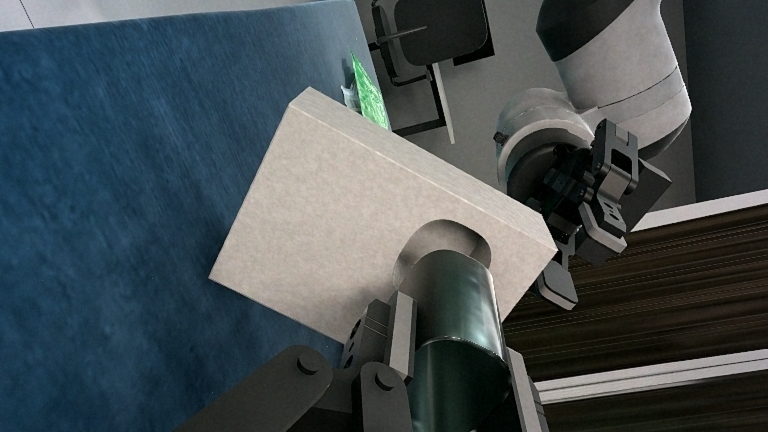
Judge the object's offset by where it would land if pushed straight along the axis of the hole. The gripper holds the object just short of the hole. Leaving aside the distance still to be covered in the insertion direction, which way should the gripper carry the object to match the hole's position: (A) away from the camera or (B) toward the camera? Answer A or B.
B
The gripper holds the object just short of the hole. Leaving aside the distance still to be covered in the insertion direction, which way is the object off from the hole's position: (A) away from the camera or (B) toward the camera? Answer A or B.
A
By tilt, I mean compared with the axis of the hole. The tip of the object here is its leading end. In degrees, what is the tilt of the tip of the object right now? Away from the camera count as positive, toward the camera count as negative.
-2°
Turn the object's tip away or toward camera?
away
